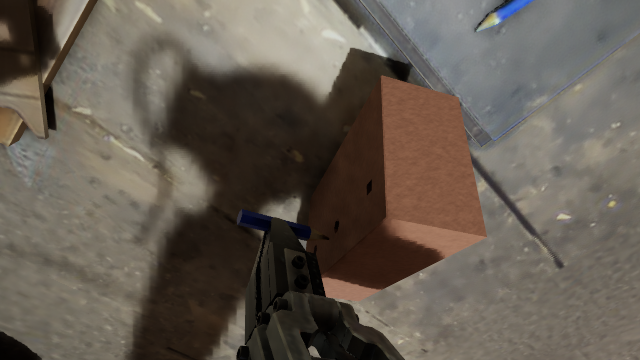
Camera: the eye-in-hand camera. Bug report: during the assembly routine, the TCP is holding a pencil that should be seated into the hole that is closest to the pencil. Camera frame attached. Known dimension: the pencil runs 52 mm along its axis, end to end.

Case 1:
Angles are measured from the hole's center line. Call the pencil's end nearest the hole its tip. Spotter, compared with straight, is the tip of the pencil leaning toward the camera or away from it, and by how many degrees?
Away from the camera, 15°

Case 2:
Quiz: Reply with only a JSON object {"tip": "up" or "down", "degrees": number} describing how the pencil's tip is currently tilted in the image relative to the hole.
{"tip": "down", "degrees": 4}

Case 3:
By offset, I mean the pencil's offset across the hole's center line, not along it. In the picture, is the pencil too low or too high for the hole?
It's too low in the picture.
